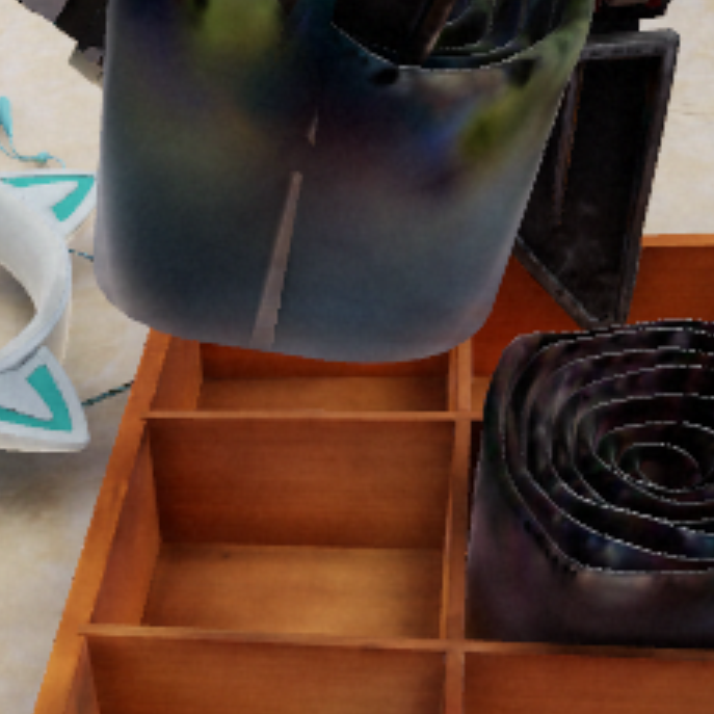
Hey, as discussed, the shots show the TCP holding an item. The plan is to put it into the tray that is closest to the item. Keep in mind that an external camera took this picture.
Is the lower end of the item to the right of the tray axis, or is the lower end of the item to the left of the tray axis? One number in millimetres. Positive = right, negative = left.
5.0

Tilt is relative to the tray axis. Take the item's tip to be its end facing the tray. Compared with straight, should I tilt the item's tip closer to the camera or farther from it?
Closer to the camera.

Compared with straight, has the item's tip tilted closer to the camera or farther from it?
Farther from the camera.

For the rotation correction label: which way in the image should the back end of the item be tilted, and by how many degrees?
Left, 11°

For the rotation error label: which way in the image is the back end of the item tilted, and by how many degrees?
Right, 11°
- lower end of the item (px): (296, 242)
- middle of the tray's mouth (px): (280, 518)
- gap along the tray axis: 74.5 mm
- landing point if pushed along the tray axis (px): (300, 521)
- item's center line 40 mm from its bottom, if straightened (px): (292, 42)
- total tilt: 11°
